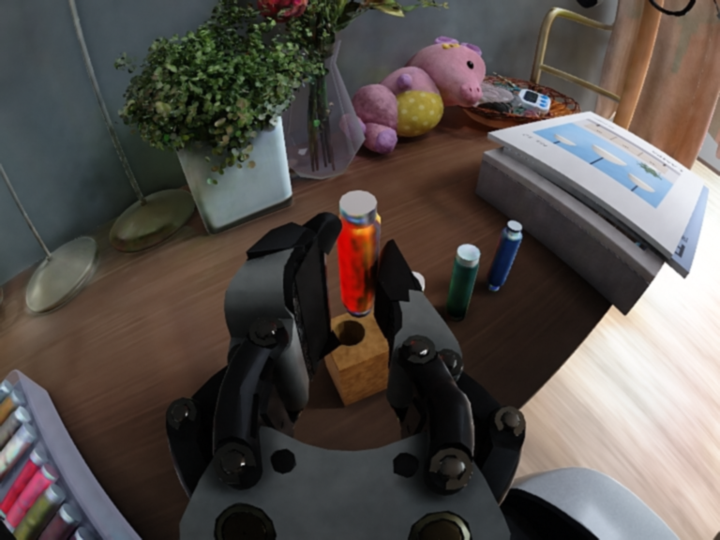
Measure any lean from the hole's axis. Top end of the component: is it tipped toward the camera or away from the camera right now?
toward

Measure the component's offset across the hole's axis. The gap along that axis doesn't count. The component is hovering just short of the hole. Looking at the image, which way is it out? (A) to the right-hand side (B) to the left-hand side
A

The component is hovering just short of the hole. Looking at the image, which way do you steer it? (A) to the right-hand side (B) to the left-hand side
B
